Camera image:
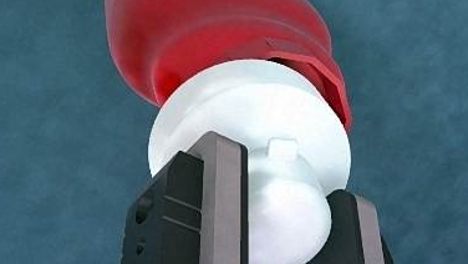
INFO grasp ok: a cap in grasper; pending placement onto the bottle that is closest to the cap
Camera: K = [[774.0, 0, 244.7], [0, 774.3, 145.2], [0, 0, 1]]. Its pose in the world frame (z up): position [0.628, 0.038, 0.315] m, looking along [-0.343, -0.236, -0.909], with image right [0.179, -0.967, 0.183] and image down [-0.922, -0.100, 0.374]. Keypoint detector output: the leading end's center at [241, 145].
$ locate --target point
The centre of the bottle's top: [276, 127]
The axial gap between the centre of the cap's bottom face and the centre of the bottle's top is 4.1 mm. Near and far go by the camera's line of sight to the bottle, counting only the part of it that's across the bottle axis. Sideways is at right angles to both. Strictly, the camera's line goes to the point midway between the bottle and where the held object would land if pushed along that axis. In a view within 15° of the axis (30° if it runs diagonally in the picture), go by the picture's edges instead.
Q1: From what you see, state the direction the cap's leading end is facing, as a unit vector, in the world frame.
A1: [0.09, 0.07, -0.99]

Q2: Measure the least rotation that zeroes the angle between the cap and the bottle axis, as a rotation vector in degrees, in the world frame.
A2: [-4, 5, 0]

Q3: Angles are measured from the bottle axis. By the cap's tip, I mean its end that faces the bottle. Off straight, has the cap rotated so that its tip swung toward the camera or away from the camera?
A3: Toward the camera

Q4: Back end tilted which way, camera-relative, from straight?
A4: Away from the camera.

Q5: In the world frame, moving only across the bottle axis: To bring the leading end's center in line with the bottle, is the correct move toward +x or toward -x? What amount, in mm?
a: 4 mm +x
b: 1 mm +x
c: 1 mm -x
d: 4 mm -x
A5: a

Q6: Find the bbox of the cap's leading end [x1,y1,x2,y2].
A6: [148, 58, 330, 223]

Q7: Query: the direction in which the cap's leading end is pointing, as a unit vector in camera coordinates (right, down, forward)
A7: [-0.23, -0.46, 0.86]

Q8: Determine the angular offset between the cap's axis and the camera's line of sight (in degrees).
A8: 31.1°

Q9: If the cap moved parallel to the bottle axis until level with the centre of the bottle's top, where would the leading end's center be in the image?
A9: [238, 138]

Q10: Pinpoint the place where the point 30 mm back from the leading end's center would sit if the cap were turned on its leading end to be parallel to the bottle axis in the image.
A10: [269, 204]
